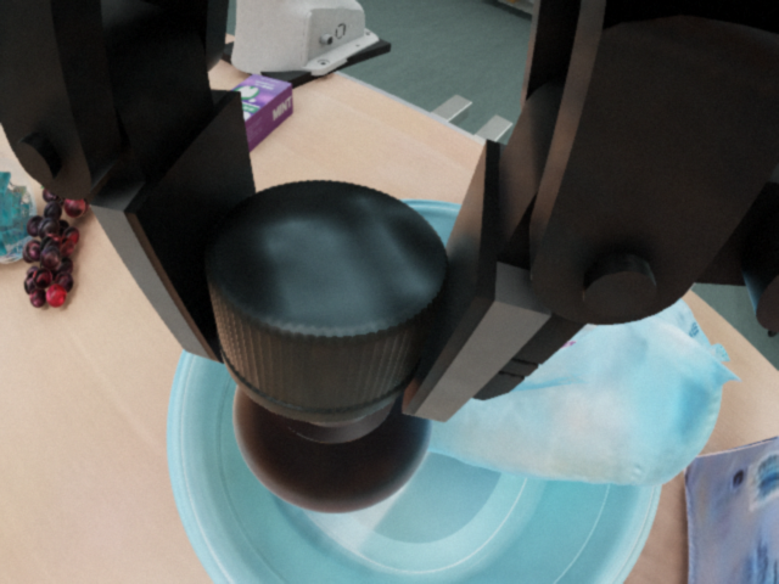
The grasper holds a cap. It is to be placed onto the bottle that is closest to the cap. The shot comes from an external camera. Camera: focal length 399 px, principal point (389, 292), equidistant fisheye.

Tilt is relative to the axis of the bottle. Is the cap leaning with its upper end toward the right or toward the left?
Its upper end is leaning toward the right.
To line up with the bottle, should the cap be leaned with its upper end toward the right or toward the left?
Its upper end should be leaned toward the left.
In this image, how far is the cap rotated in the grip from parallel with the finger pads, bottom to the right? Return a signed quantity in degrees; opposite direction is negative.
0
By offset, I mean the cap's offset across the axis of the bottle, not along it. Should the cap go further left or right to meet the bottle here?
right
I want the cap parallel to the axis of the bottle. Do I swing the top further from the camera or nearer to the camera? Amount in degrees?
13 degrees nearer
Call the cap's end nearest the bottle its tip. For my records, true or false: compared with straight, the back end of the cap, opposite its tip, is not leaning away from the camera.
False
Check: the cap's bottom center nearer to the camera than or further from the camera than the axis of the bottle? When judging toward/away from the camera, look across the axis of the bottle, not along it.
Nearer
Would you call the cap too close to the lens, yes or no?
Yes
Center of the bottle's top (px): (332, 376)
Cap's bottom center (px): (322, 330)
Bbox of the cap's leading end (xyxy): [220, 262, 422, 423]
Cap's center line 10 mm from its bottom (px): (325, 282)
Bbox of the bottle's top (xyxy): [264, 316, 398, 442]
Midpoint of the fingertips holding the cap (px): (327, 319)
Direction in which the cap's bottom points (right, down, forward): [-0.17, 0.70, 0.70]
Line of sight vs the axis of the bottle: 19 degrees
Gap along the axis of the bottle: 36.1 mm
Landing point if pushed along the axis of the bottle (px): (325, 396)
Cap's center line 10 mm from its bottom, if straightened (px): (320, 296)
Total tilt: 14 degrees
